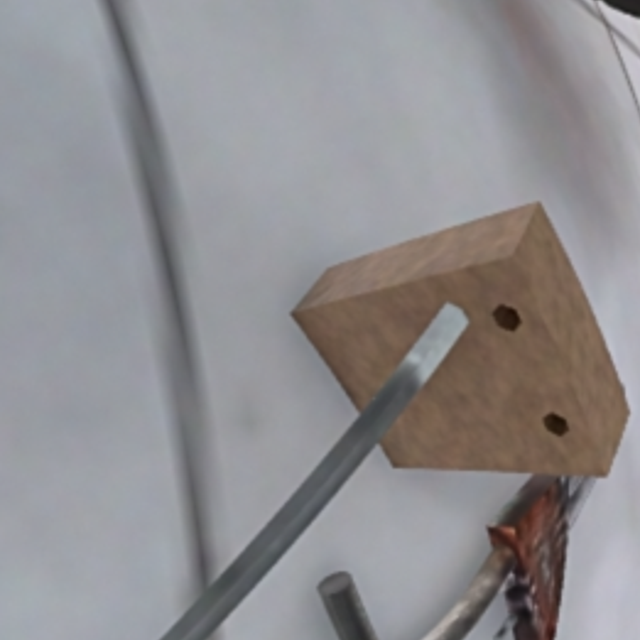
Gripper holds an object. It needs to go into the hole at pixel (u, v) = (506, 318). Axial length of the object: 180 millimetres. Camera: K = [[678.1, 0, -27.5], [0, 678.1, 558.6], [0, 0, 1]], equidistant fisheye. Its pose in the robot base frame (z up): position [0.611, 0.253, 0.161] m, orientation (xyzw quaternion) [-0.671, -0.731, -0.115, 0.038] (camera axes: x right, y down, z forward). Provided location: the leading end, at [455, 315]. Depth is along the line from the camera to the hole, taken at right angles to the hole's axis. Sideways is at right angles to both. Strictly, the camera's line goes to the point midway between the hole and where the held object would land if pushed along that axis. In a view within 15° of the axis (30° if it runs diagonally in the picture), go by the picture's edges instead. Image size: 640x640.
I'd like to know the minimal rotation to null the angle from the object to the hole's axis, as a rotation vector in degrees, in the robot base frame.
[-4, -6, -1]
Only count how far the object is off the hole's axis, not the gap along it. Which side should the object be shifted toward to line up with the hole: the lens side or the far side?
the far side
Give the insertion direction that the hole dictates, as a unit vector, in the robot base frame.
[-0.78, 0.62, 0.00]
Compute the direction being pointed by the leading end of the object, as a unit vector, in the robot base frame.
[-0.79, 0.60, 0.12]
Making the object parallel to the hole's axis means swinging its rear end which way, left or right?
right
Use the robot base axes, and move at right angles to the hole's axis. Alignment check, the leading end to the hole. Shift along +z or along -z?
-z
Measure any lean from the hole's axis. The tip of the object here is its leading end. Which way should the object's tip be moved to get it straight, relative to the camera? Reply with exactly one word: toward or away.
away
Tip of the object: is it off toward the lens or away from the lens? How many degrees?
Toward the lens, 7°
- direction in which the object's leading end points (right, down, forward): [0.69, -0.72, -0.07]
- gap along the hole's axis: 2.5 cm
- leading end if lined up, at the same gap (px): [469, 386]
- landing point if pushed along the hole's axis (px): [493, 249]
